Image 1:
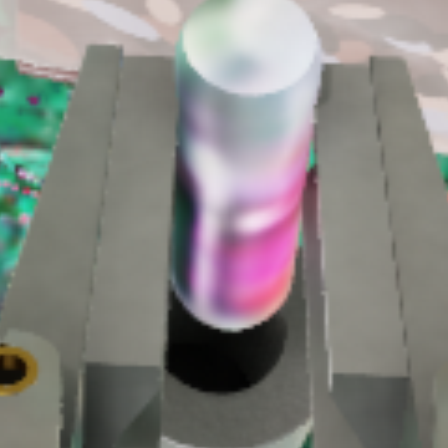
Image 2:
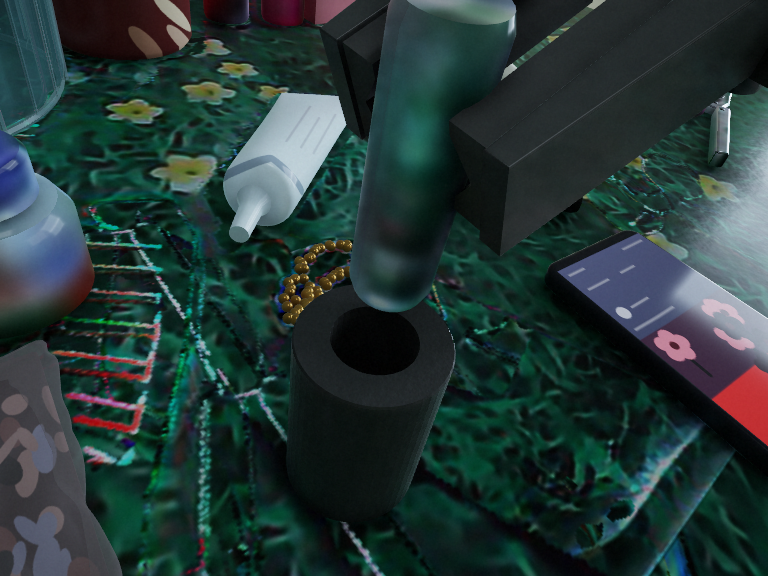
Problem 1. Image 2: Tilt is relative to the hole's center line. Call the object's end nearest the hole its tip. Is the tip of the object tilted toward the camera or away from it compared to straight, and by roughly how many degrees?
Away from the camera, 7°
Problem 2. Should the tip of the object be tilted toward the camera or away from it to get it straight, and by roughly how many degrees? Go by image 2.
Toward the camera, 7°
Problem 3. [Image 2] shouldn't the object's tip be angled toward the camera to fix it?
yes
